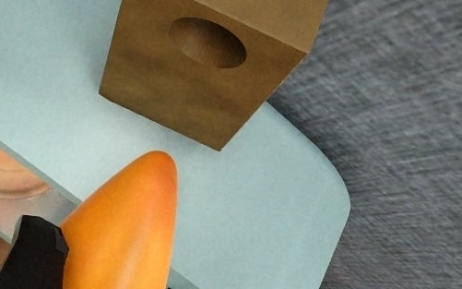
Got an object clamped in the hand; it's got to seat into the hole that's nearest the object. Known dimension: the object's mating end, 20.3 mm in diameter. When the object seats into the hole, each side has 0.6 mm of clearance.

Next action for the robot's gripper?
Swing the object's back end 4° to the right, pivoting on its leading end. Shift the object 1.5 mm to the left and 3.1 mm toward the viewer. Then slide it straight in.
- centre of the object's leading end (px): [165, 153]
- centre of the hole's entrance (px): [207, 43]
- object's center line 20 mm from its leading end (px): [127, 225]
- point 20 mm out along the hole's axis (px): [178, 108]
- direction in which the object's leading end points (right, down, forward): [0.44, -0.80, 0.41]
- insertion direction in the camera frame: [0.37, -0.83, 0.41]
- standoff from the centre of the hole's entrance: 31.1 mm
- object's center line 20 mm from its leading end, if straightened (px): [133, 228]
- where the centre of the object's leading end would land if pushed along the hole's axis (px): [210, 51]
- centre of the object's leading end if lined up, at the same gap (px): [161, 146]
